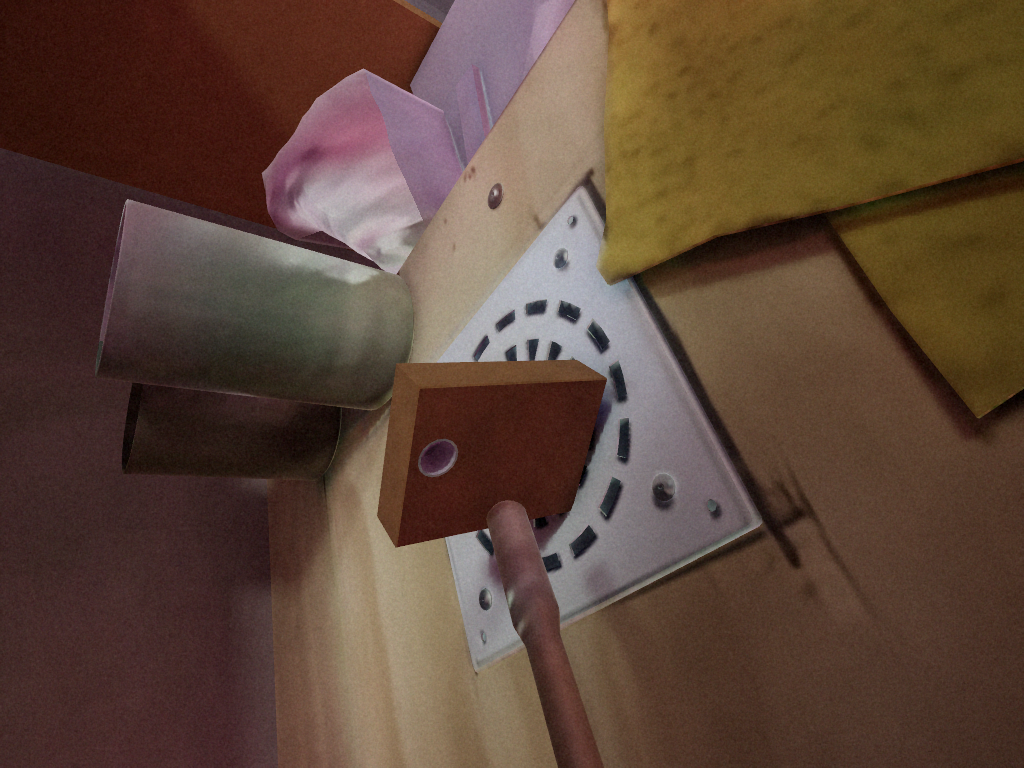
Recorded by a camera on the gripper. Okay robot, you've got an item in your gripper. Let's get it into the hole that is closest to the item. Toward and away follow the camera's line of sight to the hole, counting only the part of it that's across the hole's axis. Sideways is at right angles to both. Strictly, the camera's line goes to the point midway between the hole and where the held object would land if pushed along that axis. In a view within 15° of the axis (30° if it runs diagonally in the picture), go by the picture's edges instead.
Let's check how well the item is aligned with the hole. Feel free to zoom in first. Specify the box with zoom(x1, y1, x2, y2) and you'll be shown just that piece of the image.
zoom(350, 390, 610, 650)
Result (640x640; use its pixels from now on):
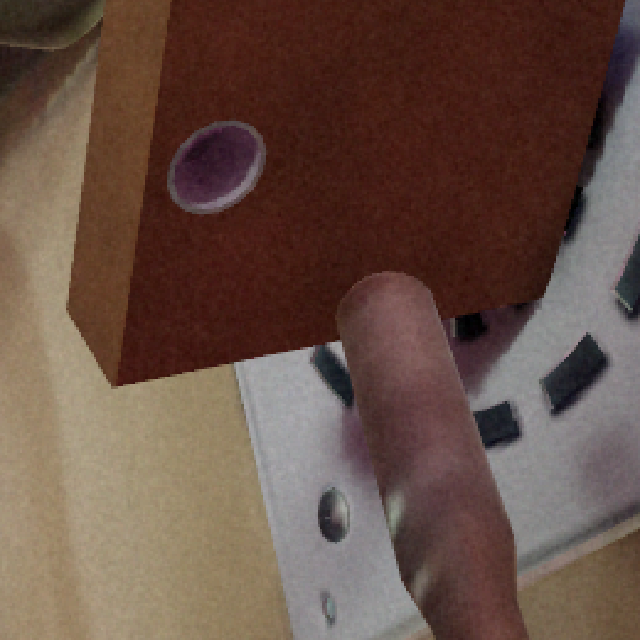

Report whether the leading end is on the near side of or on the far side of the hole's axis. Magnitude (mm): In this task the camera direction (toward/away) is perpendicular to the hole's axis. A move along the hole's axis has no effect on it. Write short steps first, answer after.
Leading end at (382, 305), hole at (217, 167)
Gap along the axis ≈ 28.9 mm
Pushed straight in, it lands at (267, 175)
Its miss has a component of 38.4 px to the far side
Scale that way ≈ 5.99 px/mm
Offset = 38.4 / 5.99 = 6.4 mm
Final answer: Far side, 6.4 mm

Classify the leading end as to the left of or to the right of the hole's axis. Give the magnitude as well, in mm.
Right, 4.0 mm

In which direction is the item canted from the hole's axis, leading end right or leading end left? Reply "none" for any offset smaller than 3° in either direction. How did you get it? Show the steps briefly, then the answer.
Leading end at (382, 305)
30 mm back along its center line: (448, 525)
If it were straight, that would be at (542, 484)
The difference has a component of 98.1 px left
At about 10.79 px/mm, that's 98.1 / 10.79 = 9.1 mm
Its rear end leans asin(9.1 / 30) = 18° that way, so its leading end points right
Final answer: Right
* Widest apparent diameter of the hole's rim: 96 px
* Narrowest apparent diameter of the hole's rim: 71 px
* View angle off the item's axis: 45°
